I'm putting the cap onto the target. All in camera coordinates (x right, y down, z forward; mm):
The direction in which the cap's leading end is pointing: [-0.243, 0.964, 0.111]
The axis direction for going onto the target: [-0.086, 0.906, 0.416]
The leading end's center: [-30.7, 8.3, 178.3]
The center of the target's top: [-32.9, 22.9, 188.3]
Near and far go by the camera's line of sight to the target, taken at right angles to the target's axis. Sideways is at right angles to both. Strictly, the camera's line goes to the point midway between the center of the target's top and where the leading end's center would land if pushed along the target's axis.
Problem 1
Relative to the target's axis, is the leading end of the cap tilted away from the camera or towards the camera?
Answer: Towards
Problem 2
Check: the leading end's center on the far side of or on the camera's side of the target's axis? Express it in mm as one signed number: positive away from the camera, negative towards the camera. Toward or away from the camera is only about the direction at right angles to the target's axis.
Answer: -3.1
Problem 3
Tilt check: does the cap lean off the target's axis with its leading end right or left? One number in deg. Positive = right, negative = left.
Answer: -11.8
